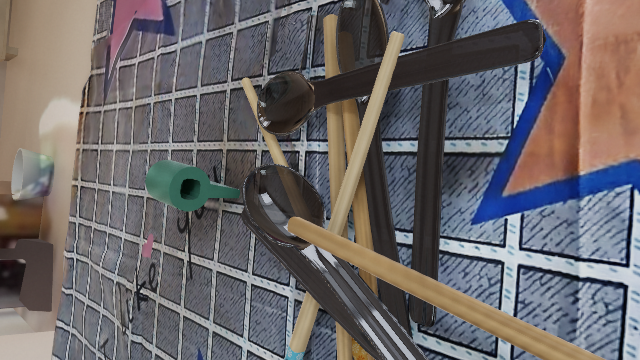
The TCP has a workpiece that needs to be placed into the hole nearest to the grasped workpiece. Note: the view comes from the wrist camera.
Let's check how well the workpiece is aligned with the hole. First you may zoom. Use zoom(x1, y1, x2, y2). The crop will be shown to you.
zoom(150, 110, 360, 320)
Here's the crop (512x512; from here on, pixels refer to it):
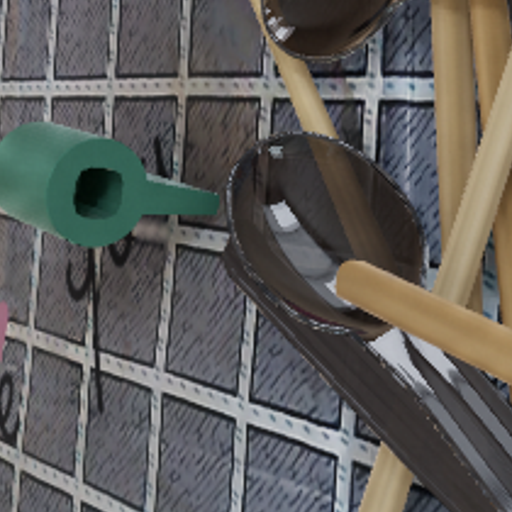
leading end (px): (349, 278)
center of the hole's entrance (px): (98, 193)
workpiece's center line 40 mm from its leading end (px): (484, 343)
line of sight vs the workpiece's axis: 36°
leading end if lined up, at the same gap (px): (360, 284)
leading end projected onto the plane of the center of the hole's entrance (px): (89, 188)
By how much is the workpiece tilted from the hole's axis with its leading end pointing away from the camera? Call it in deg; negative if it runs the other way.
1
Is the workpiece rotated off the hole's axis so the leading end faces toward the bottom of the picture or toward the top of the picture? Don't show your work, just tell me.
up
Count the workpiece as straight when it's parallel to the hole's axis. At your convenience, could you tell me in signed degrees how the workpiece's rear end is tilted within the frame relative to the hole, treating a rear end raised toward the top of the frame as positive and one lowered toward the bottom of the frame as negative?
-4°
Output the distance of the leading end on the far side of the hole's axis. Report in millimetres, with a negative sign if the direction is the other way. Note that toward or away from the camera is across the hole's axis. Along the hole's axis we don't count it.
-2.7
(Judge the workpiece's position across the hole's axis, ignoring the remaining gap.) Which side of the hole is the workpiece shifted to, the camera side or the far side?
The camera side, 2.7 mm.
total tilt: 4°
